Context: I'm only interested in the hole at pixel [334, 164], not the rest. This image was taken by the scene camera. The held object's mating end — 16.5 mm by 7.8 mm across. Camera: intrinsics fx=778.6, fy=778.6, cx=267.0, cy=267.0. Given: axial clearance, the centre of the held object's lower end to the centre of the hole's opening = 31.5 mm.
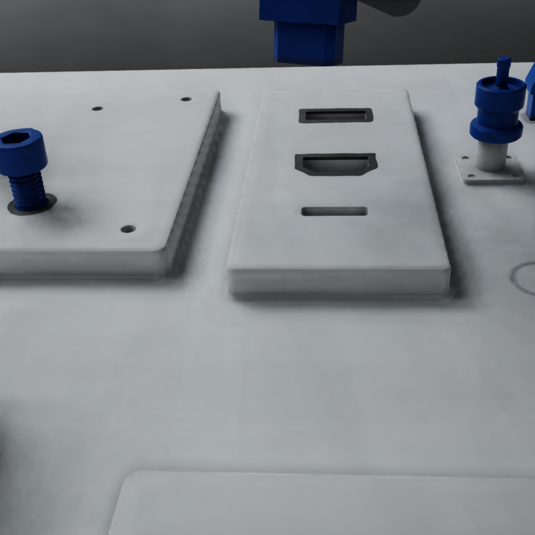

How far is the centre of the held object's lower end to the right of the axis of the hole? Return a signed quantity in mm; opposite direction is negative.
-7
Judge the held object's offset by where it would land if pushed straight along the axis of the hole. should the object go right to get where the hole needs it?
yes
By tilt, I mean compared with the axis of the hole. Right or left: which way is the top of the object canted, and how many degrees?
Right, 3 degrees
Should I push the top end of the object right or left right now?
Left
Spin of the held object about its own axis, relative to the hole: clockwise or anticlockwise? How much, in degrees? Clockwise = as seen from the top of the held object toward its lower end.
clockwise, 22°
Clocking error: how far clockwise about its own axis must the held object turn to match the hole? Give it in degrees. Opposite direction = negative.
-22
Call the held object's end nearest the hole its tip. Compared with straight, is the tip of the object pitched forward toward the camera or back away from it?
The tip is pitched forward toward the camera.
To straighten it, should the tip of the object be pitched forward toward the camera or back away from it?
The tip should be pitched back away from the camera.
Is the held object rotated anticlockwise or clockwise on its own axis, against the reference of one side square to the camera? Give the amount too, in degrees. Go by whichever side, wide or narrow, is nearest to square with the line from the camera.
clockwise, 24°
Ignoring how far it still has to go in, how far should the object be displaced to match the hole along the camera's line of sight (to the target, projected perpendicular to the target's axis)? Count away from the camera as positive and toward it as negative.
+7 mm
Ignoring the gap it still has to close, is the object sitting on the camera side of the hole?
Yes
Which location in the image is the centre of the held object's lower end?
[306, 62]
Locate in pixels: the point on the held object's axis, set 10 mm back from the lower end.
[307, 20]
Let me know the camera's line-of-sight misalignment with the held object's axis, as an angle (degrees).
81°
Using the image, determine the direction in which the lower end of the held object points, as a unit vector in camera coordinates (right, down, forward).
[-0.01, 0.92, 0.40]
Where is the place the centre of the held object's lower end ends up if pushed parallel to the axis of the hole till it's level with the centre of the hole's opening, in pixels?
[308, 176]
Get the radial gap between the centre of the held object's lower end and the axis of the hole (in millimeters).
10 mm
